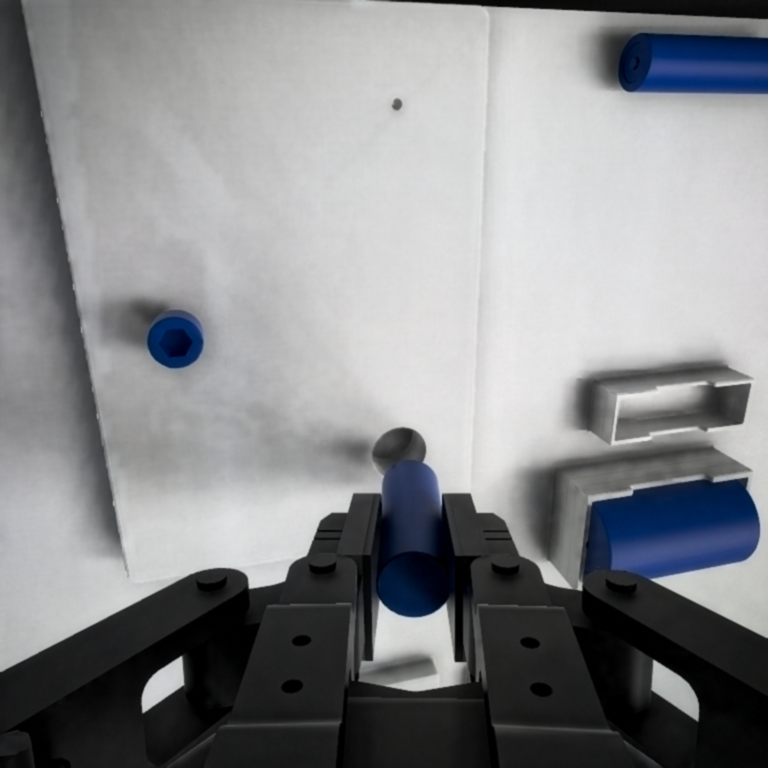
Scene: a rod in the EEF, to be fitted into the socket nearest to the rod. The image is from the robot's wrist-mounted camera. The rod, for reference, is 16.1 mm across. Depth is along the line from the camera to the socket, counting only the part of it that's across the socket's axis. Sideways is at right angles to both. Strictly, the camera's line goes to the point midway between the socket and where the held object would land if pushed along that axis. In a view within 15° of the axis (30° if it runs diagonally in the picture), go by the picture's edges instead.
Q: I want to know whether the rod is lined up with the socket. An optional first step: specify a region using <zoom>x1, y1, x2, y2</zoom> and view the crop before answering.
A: <zoom>330, 360, 550, 580</zoom>
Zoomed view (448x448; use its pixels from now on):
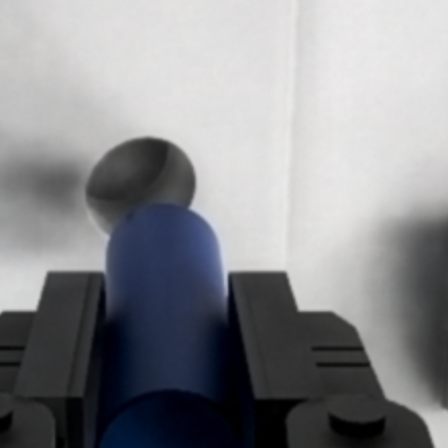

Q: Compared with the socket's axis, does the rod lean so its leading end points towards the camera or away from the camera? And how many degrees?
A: Away, 11 degrees

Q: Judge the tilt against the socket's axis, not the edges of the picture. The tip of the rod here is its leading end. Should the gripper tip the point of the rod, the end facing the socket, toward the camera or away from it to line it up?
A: Toward the camera

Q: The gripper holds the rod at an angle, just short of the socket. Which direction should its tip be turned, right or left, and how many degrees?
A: Left, 12 degrees

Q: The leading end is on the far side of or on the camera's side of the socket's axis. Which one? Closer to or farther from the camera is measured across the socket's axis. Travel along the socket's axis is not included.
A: Far side

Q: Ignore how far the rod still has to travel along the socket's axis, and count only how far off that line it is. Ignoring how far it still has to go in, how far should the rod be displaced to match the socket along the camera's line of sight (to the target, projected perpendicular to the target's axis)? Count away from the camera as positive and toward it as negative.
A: -3.7 mm
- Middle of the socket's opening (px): (140, 190)
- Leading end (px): (163, 255)
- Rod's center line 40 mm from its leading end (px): (168, 411)
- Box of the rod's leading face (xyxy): [106, 202, 220, 306]
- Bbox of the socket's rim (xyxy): [85, 138, 195, 240]
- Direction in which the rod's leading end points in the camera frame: [0.03, -0.28, 0.96]
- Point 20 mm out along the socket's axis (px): (181, 255)
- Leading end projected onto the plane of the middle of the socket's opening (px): (140, 216)
